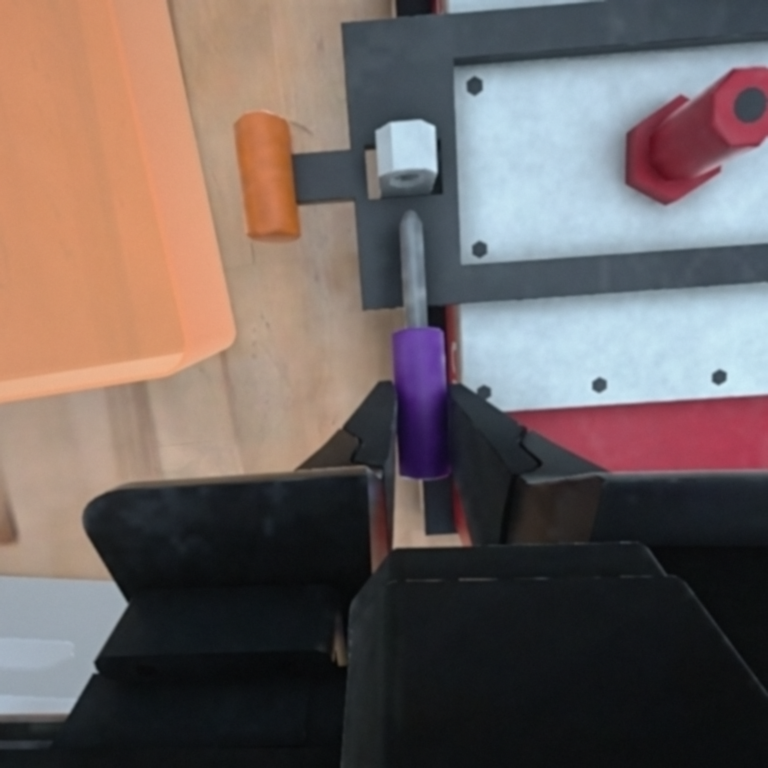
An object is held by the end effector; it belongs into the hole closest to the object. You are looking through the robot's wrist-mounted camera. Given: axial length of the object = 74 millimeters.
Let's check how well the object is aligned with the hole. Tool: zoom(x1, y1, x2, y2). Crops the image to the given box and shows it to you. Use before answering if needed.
zoom(340, 140, 520, 320)
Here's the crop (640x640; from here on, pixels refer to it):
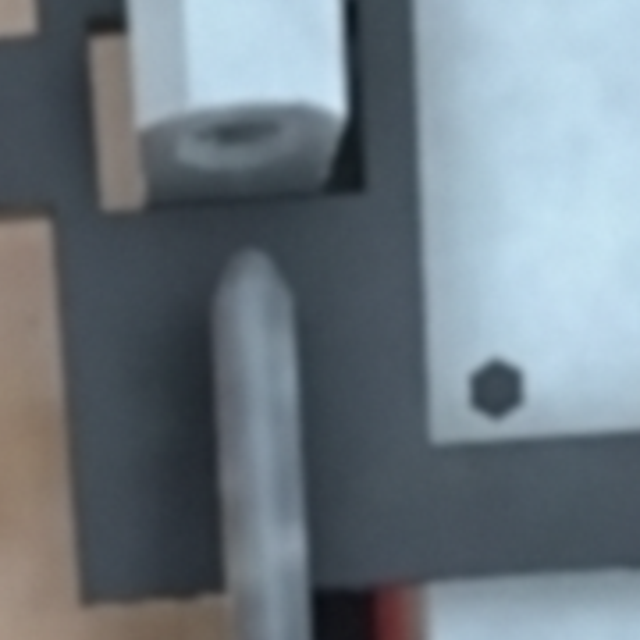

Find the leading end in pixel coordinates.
[249, 256]

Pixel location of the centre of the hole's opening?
[238, 144]

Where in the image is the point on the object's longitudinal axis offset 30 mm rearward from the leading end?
[269, 628]

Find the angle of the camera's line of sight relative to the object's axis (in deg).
64 degrees

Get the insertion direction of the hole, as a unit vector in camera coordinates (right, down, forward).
[-0.07, -0.99, -0.16]

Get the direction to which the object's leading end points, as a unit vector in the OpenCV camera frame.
[-0.05, -1.00, 0.05]

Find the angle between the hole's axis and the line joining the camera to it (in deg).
72 degrees

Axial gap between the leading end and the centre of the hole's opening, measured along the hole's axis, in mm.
9 mm

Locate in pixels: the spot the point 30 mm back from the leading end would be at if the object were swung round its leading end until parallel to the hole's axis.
[270, 636]

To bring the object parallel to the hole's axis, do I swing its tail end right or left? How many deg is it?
0 degrees

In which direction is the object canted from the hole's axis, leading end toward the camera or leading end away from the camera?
away

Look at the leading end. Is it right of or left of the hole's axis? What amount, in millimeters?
0 mm

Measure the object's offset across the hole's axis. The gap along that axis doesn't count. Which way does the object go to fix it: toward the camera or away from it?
Away from the camera, 2 mm.

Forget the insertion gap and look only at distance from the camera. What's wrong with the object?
Too close to the camera.
